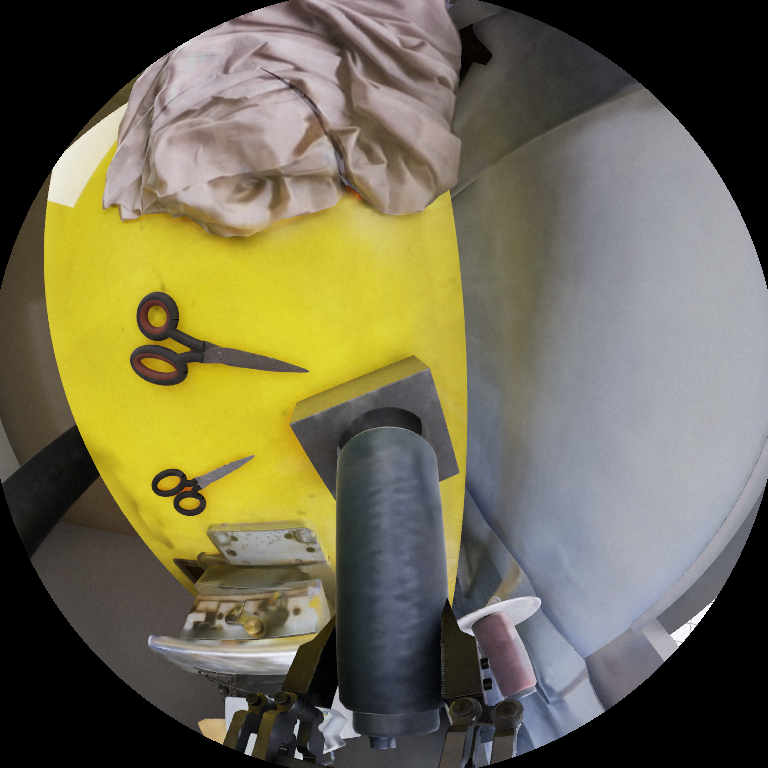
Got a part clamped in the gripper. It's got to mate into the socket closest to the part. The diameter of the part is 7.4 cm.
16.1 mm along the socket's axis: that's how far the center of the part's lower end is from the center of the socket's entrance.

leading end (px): (387, 462)
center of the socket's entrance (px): (385, 451)
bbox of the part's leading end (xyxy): [340, 425, 433, 492]
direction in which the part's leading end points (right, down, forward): [-0.01, -0.47, 0.88]
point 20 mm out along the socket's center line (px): (389, 465)
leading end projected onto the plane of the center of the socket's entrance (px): (383, 451)

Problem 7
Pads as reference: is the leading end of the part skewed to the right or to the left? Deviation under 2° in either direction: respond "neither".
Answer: neither

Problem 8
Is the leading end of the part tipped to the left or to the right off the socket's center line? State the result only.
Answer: right

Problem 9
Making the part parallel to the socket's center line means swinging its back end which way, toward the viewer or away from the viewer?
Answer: toward

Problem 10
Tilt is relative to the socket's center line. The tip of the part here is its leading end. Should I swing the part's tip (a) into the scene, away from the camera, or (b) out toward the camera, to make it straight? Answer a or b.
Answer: a
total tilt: 13°
